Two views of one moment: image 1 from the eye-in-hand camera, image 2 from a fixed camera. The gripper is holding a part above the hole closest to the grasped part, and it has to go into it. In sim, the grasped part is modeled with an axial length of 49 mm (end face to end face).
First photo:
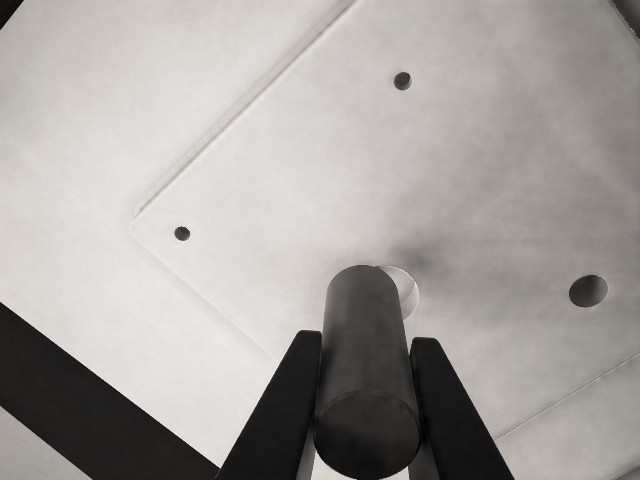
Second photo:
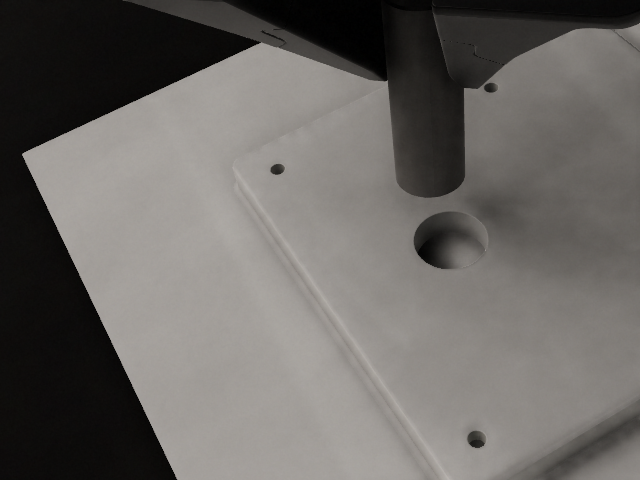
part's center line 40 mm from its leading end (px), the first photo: (365, 402)
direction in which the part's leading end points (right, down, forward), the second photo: [0.12, 0.70, 0.70]
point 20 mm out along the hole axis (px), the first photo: (388, 345)
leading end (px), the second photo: (430, 175)
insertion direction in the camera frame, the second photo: [0.14, 0.61, 0.78]

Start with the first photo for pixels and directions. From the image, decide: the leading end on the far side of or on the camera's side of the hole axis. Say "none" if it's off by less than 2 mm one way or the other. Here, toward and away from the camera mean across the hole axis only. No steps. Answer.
camera's side

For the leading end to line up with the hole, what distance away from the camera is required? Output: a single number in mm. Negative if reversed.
8.2
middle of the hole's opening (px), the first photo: (383, 296)
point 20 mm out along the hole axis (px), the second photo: (447, 183)
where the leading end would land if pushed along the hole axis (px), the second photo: (432, 211)
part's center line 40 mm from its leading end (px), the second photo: (423, 26)
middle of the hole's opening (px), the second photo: (450, 239)
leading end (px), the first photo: (362, 297)
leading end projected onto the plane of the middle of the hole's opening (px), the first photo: (360, 269)

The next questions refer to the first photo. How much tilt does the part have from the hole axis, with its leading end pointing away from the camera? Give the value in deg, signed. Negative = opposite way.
6.9
